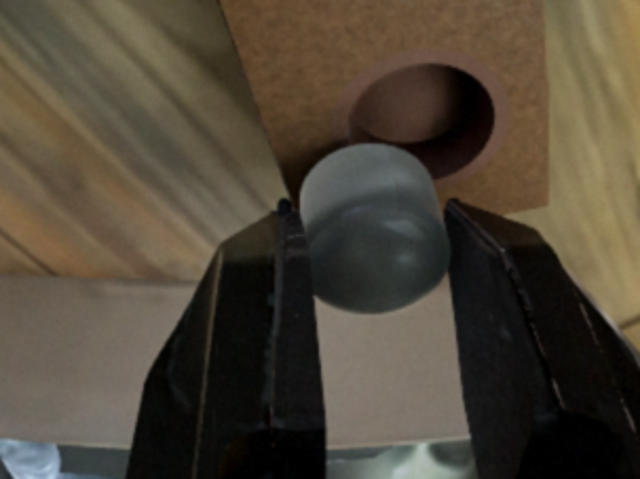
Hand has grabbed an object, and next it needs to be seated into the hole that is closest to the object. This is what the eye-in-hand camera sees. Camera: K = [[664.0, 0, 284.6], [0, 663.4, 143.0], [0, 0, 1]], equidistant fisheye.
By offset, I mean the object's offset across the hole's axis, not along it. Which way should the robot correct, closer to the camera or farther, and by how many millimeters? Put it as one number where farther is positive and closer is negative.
-9.6 mm
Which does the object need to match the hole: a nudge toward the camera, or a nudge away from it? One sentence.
It needs a nudge toward the camera.
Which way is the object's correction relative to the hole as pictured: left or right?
Right
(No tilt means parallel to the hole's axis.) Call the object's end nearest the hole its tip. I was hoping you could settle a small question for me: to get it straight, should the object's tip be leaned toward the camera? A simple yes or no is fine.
Yes
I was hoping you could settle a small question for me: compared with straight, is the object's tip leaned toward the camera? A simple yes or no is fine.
No
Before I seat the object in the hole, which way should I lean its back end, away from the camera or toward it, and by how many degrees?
Away from the camera, by 7 degrees.
